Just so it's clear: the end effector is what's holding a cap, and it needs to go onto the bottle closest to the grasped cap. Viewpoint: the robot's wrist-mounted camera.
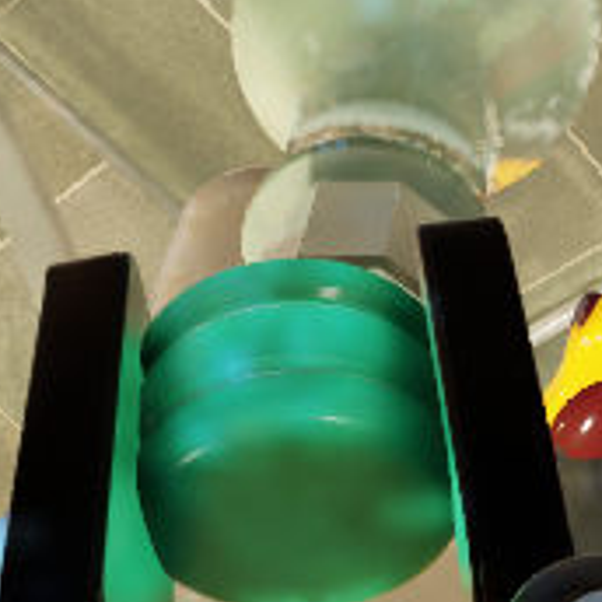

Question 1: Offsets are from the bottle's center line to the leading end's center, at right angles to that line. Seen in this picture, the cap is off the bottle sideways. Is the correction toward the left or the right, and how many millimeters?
Toward the right, 4.6 mm
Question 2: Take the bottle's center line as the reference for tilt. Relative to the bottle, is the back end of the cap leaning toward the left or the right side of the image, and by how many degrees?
Toward the right side, 12 degrees
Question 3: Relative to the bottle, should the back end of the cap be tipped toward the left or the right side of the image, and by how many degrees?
Toward the left side, 12 degrees
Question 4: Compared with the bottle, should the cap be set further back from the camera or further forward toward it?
Further back
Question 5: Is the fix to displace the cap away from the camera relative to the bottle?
Yes
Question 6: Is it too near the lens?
Yes
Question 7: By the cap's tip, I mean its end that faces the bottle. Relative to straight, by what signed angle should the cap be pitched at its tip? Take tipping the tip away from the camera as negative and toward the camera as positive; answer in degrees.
-7°
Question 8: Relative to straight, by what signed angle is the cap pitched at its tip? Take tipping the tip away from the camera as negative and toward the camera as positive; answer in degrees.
+7°
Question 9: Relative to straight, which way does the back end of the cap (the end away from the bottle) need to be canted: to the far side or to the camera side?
Camera side
